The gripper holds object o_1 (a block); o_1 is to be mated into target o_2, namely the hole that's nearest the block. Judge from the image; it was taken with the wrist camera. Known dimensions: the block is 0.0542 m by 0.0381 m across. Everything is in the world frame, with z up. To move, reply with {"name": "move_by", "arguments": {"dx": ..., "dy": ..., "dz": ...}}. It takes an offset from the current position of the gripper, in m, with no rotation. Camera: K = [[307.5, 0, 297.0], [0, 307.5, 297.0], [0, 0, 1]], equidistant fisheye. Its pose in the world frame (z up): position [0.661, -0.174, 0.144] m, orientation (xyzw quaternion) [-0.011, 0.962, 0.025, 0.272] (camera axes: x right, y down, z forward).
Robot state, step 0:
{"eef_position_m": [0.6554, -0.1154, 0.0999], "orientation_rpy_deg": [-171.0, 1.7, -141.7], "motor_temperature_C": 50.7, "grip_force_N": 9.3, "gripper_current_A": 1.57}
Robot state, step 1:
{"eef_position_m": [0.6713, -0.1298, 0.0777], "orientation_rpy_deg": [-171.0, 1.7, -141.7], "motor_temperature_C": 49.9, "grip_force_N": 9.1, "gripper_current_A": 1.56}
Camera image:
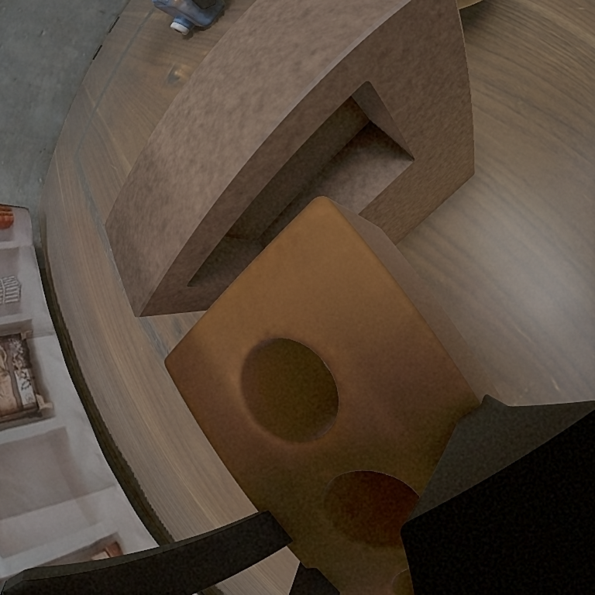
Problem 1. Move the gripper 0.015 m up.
{"name": "move_by", "arguments": {"dx": 0.0000, "dy": 0.0000, "dz": 0.0150}}
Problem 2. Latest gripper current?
1.56 A
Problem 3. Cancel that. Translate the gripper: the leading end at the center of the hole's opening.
{"name": "move_by", "arguments": {"dx": -0.0091, "dy": -0.0186, "dz": -0.0035}}
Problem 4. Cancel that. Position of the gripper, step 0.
[0.6554, -0.1154, 0.0999]
